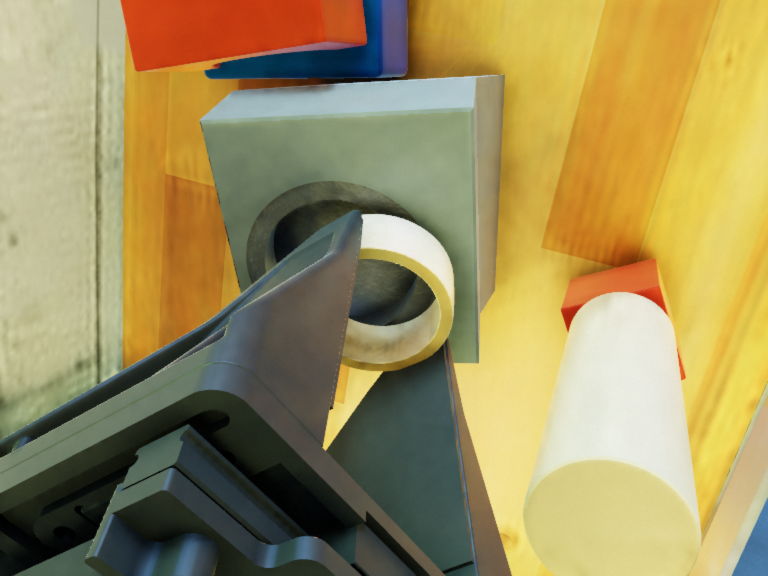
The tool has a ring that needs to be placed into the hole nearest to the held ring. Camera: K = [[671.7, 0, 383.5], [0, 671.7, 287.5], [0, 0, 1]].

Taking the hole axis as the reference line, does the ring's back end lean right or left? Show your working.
Leading end at x=378, y=278
10 mm back along its center line: x=374, y=301
If it were straight, that would be at x=372, y=298
The difference has a component of 3.0 px right
At about 3.97 px/mm, that's 3.0 / 3.97 = 0.8 mm
Its back end leans asin(0.8 / 10) = 5° that way, so its leading end points left
Final answer: Right
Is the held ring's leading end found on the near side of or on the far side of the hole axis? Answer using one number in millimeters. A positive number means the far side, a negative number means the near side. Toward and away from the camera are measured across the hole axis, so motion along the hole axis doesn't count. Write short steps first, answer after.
Leading end at x=378, y=278, hole at x=339, y=270
Gap along the axis ≈ 3.0 mm
Pushed straight in, it lands at x=379, y=272
Its miss has a component of 10.8 px to the near side
Scale that way ≈ 3.14 px/mm
Offset = 10.8 / 3.14 = 3.4 mm
Final answer: -3.4
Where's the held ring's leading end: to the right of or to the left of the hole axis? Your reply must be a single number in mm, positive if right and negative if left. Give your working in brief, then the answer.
Leading end at x=378, y=278, hole at x=339, y=270
Gap along the axis ≈ 3.0 mm
Pushed straight in, it lands at x=379, y=272
Its miss has a component of 38.5 px right
Scale that way ≈ 3.72 px/mm
Offset = 38.5 / 3.72 = 10.3 mm
Final answer: 10.3
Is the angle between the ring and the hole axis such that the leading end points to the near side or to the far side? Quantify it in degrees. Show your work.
If it were straight, the ring would be seen about 32° from end-on
It's seen about 37° from end-on
Its back end leans 37 - 32 = 5° to the far side, so its leading end points to the near side
Final answer: Near side, 5°
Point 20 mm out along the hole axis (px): x=324, y=312
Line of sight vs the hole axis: 33°
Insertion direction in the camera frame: [0.13, -0.53, 0.84]
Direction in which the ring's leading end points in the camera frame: [0.08, -0.60, 0.79]
